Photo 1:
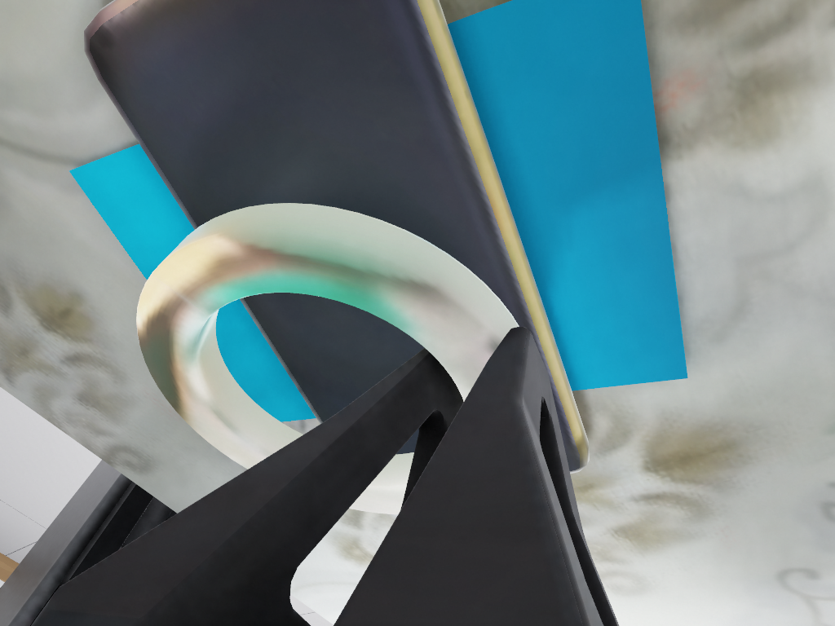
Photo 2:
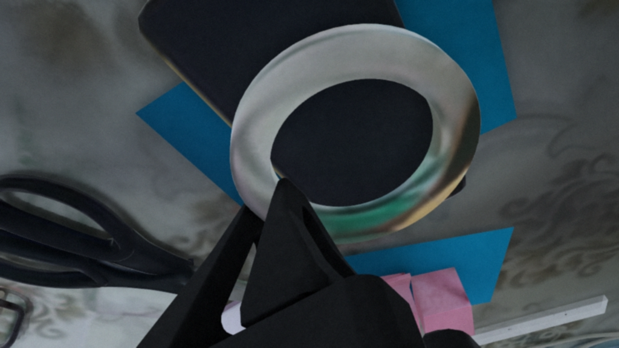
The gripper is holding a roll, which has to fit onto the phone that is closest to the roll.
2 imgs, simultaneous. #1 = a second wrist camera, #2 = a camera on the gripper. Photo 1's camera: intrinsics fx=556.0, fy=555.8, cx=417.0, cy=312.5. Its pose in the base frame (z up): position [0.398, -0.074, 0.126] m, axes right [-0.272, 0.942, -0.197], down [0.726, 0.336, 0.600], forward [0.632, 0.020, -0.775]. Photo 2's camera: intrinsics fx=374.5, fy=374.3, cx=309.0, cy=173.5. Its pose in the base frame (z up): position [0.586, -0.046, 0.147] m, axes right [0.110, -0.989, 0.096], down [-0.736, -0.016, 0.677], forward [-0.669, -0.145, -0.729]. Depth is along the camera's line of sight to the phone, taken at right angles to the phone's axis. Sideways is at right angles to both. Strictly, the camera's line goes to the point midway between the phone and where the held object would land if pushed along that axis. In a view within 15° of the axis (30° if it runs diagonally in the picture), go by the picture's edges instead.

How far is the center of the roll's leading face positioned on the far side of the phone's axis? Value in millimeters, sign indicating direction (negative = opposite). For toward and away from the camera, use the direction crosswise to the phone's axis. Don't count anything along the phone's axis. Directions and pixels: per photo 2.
-6.8

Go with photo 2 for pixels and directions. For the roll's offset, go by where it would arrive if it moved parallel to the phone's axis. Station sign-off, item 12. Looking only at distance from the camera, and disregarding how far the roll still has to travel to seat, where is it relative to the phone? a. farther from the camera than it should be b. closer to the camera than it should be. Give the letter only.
b

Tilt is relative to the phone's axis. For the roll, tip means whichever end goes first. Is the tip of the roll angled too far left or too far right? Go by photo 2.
Too far left

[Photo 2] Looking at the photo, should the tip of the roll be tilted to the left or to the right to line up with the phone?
To the right.

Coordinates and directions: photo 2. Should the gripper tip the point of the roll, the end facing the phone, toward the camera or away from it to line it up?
Toward the camera

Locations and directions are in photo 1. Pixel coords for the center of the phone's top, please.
(368, 293)

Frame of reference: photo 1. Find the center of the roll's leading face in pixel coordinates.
(341, 373)

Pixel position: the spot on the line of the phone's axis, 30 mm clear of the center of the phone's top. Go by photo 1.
(332, 370)

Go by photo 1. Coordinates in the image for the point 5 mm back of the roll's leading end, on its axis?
(334, 388)

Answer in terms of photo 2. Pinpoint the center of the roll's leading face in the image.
(351, 146)

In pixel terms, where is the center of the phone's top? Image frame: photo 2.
(342, 125)

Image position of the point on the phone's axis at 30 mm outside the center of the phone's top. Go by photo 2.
(355, 169)

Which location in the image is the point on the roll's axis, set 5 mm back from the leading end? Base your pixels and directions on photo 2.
(354, 153)

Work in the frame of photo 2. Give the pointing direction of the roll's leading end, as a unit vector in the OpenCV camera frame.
[-0.12, -0.62, 0.78]

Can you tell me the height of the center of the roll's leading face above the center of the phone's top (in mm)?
23.8

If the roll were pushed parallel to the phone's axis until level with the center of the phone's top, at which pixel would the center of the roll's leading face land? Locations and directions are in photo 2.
(342, 112)

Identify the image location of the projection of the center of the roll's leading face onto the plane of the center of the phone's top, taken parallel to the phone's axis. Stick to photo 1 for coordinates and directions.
(367, 313)

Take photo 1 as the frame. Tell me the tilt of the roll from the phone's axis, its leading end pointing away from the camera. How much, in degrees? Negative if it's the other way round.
-4

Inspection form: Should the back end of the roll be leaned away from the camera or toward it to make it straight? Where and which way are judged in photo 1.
The back end should be leaned 4° toward the camera.
